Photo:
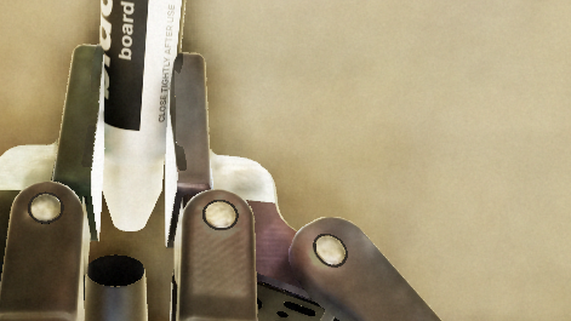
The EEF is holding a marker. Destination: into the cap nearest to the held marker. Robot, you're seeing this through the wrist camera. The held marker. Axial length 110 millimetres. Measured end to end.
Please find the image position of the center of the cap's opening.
[115, 271]
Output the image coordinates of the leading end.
[129, 222]
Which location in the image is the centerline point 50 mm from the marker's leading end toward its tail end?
[142, 22]
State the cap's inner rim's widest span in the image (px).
58 px
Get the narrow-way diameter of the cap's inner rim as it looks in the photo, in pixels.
31 px
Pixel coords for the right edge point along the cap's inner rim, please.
[144, 271]
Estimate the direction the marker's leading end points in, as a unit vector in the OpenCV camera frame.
[-0.09, 0.91, 0.41]
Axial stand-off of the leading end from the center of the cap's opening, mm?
12.8 mm
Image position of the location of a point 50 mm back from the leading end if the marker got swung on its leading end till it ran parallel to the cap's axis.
[136, 18]
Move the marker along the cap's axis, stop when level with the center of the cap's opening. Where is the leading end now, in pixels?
[127, 267]
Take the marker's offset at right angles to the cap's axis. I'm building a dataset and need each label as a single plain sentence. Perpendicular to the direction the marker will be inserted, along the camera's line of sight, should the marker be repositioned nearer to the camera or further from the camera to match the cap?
It should be repositioned nearer to the camera.
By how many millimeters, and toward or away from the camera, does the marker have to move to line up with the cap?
1.9 mm toward the camera.
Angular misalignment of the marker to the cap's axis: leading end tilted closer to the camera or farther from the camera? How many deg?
Farther, 4°
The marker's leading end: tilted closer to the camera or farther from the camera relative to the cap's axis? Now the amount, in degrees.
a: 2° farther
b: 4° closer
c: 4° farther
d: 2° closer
c
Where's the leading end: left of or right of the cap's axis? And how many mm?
Right, 3.1 mm
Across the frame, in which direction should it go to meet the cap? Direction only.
left
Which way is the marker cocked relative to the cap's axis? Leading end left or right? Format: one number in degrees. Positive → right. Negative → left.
-1
